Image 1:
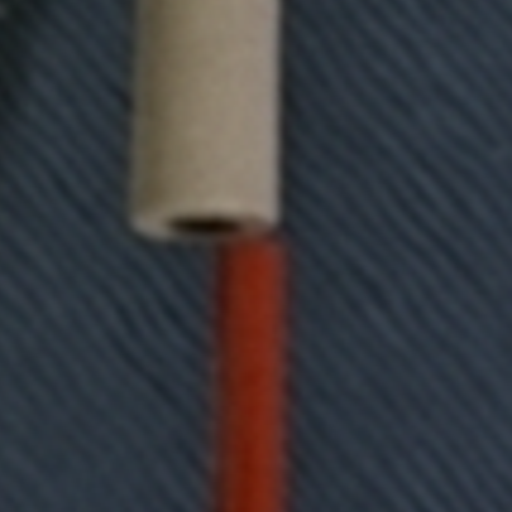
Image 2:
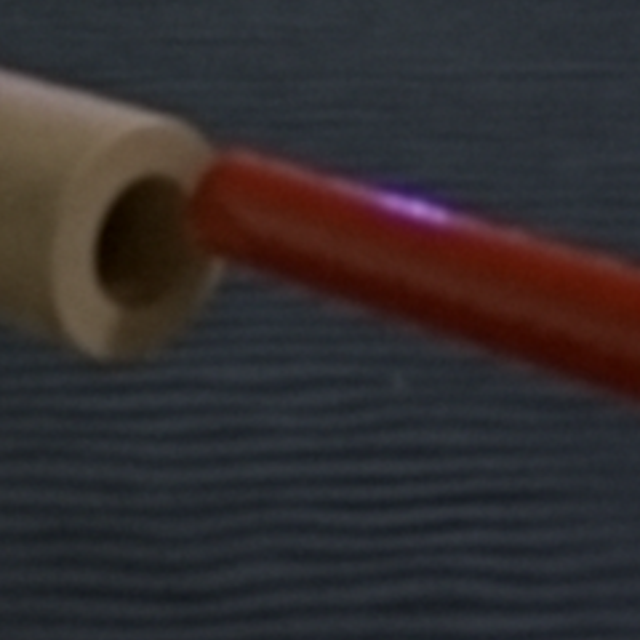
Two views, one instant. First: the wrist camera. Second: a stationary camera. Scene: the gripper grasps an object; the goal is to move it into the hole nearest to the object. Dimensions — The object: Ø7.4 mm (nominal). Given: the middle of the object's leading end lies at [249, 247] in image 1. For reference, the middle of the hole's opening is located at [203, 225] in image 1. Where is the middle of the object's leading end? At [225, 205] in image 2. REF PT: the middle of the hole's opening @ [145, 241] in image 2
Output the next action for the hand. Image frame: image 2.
Move the object 4 mm down in the image and 4 mm towards the camera. Then guide it straight in.

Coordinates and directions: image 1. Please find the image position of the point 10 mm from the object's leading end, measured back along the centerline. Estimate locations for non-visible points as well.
[248, 337]

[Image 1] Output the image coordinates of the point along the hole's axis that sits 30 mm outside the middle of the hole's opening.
[197, 501]

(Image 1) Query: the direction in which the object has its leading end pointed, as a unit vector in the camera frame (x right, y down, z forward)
[0.00, -0.96, 0.27]

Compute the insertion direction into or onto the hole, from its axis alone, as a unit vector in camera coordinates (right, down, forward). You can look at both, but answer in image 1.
[0.01, -0.96, 0.28]

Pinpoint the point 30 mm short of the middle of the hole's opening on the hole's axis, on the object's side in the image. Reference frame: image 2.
[502, 361]

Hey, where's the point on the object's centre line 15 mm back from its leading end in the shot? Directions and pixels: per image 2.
[395, 259]

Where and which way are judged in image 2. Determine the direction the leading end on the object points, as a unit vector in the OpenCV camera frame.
[-0.77, -0.16, 0.62]

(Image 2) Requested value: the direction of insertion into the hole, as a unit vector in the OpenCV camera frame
[-0.76, -0.15, 0.63]

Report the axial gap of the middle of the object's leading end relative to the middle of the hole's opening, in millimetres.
3 mm

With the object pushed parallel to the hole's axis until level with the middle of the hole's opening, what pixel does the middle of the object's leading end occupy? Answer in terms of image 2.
[198, 196]

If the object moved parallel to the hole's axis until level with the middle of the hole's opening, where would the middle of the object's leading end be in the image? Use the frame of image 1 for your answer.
[249, 224]

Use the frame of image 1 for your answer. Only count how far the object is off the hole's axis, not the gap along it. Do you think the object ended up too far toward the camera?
Yes

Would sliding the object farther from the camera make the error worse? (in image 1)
No
